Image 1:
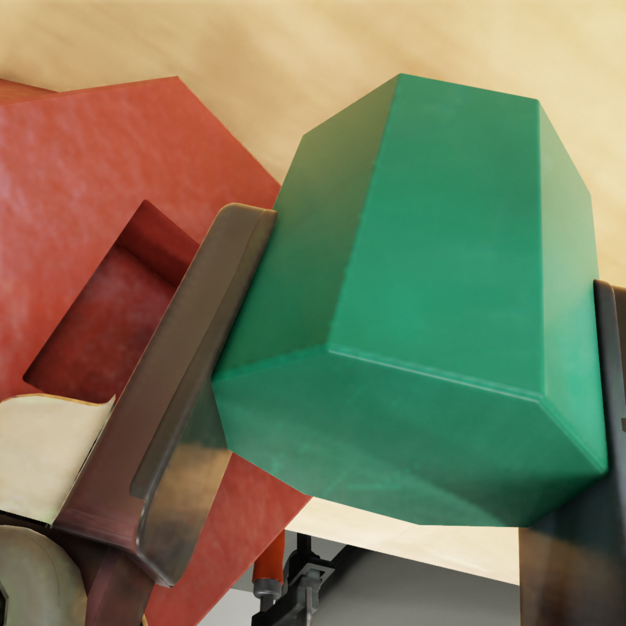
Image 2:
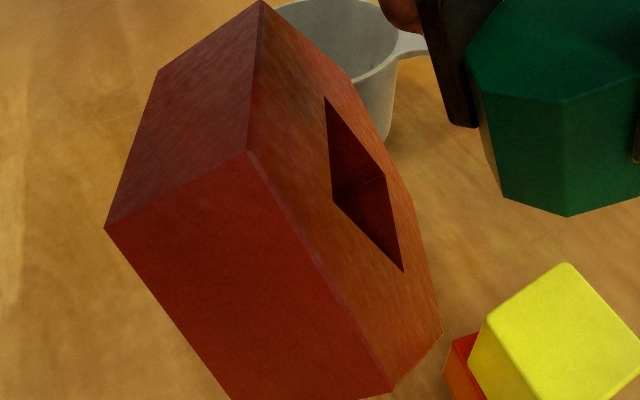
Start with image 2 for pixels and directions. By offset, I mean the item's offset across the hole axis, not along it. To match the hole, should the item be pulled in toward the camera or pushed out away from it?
Pushed out
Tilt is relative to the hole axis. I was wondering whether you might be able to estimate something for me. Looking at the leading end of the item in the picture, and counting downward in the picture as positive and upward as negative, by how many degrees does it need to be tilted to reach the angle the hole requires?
+4°
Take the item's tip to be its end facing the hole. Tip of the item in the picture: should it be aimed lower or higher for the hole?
lower
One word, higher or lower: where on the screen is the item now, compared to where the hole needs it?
higher
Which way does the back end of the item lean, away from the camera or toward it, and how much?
Away from the camera, 6 degrees.
